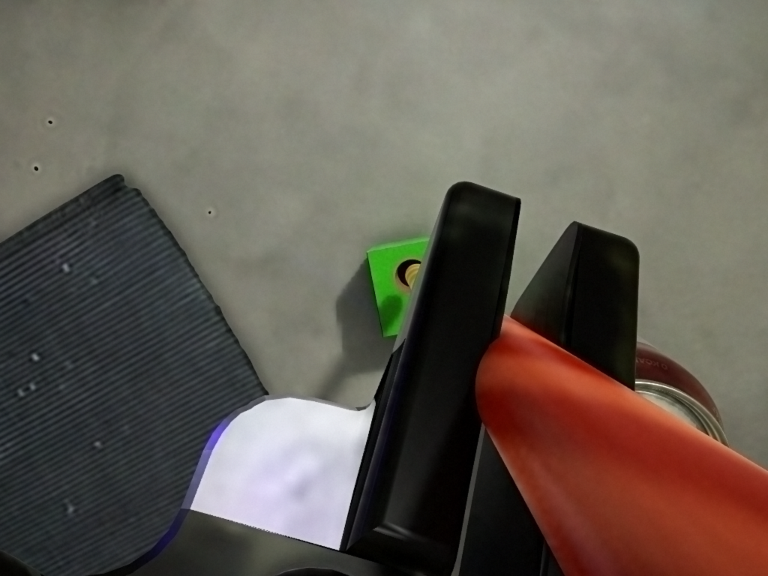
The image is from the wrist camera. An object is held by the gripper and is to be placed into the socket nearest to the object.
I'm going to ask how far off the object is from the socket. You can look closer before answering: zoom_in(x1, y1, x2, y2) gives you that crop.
zoom_in(370, 210, 470, 310)
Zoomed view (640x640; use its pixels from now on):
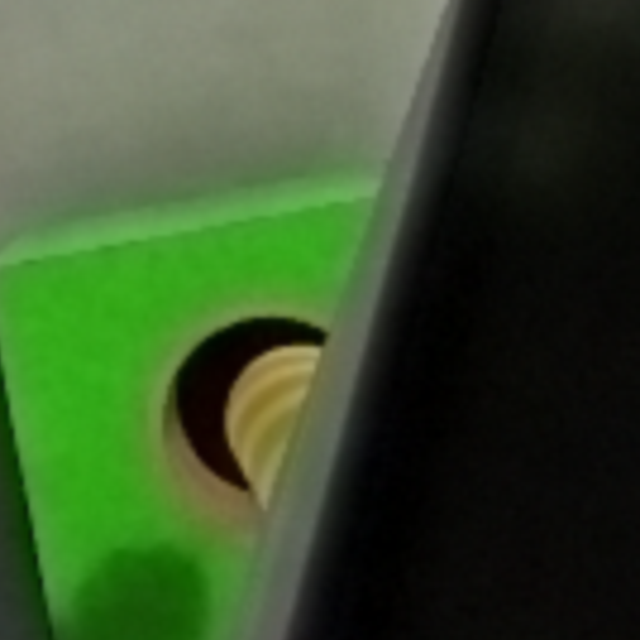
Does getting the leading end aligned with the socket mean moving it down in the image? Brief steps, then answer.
Leading end at (300, 419), socket at (271, 426)
Gap along the axis ≈ 21.5 mm
Pushed straight in, it lands at (305, 381)
Its miss has a component of 44.7 px up in the image
Scale that way ≈ 15.91 px/mm
Offset = 44.7 / 15.91 = 2.8 mm
Answer: yes
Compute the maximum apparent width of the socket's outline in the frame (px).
218
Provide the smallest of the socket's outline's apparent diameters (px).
216
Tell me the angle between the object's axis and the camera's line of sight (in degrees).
4
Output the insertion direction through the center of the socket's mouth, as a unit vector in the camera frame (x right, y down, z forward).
[0.07, -0.13, 0.99]
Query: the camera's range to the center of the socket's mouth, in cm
25.3 cm
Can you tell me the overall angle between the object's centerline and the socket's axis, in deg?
5
